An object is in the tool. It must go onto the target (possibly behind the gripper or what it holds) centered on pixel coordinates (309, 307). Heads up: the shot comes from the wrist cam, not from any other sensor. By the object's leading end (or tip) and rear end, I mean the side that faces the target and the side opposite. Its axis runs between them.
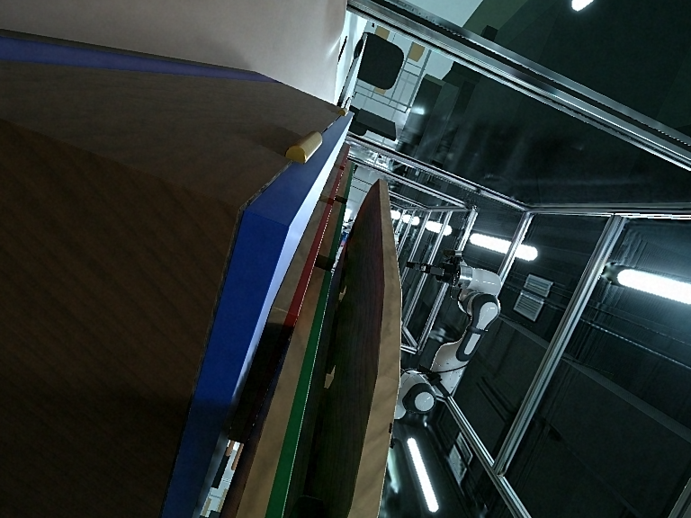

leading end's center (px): (337, 320)
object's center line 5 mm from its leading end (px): (345, 323)
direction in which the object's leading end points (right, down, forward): [-0.93, -0.36, -0.10]
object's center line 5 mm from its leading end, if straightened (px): (345, 322)
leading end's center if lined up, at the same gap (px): (338, 318)
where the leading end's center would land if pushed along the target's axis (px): (308, 309)
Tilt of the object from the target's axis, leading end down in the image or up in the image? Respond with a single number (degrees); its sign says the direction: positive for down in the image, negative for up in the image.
-1
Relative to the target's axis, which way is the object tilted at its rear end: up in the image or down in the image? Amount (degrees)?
1° down
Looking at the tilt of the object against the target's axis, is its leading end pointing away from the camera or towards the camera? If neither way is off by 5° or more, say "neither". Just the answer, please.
neither
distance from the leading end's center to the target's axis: 4.6 mm
